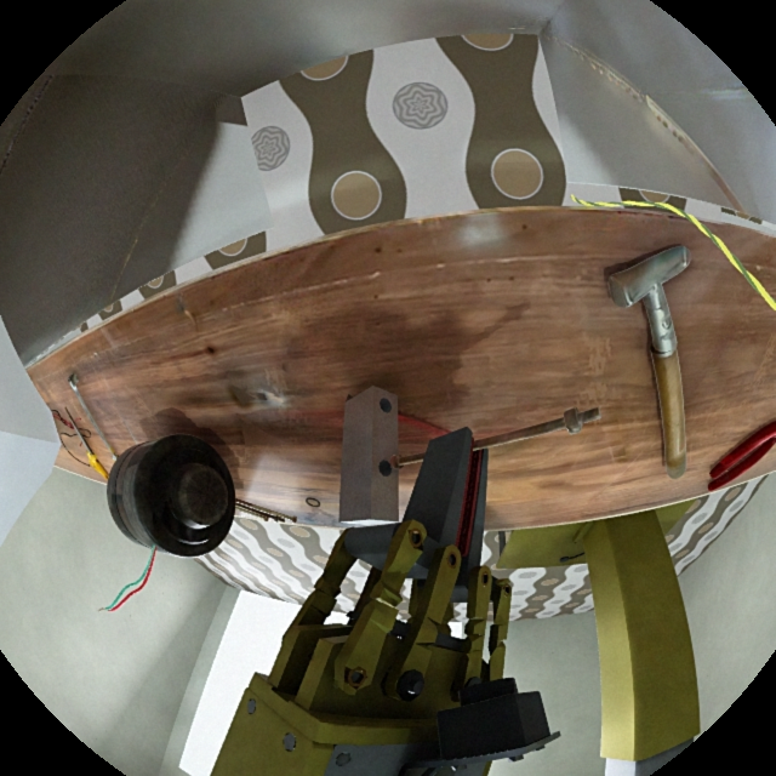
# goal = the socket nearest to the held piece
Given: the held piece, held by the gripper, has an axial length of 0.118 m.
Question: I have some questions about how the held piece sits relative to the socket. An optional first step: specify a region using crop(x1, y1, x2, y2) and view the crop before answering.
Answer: crop(330, 400, 460, 530)
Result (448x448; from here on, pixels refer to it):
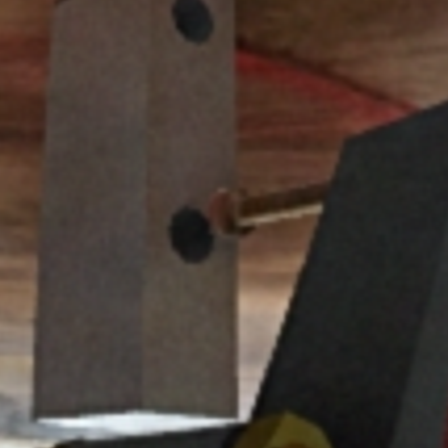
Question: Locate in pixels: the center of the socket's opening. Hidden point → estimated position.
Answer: (191, 235)
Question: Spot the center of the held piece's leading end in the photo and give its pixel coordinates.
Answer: (222, 215)
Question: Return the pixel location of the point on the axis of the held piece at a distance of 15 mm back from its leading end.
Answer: (284, 203)
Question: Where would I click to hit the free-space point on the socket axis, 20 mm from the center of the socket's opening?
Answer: (271, 212)
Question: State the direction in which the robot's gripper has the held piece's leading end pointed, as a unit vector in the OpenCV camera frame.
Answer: [-0.66, 0.29, 0.70]
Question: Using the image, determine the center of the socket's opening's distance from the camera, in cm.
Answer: 19.8 cm
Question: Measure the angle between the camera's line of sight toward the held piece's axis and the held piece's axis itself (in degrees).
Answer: 43 deg
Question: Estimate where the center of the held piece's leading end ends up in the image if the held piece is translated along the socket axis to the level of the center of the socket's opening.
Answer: (188, 225)
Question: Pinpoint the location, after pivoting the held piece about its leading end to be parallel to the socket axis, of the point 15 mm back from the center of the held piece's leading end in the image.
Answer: (284, 196)
